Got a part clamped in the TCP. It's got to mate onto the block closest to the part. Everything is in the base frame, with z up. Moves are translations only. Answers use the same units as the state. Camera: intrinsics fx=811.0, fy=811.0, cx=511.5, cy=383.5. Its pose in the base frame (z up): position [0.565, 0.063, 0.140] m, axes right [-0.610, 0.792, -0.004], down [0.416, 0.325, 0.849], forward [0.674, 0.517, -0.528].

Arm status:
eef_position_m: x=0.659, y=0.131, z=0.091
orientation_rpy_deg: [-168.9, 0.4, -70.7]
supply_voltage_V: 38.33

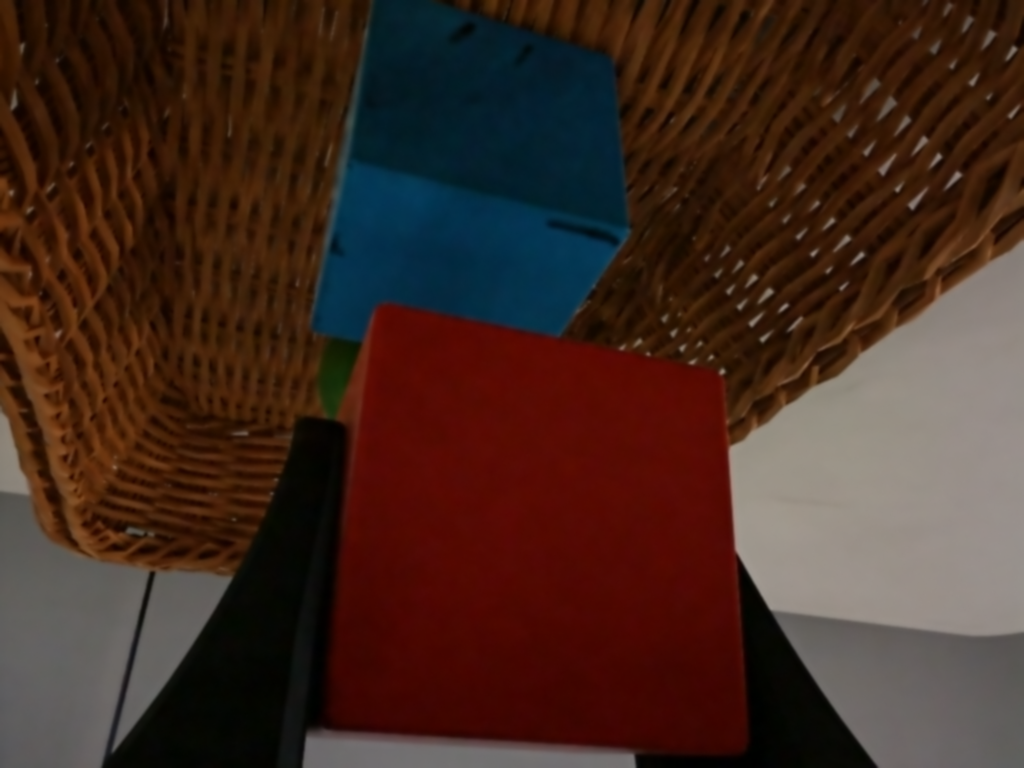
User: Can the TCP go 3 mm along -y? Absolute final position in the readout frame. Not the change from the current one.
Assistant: x=0.659, y=0.128, z=0.091
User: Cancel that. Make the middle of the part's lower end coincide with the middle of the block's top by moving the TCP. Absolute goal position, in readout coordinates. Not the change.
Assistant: x=0.675, y=0.131, z=0.058
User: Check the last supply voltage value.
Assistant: 38.33 V
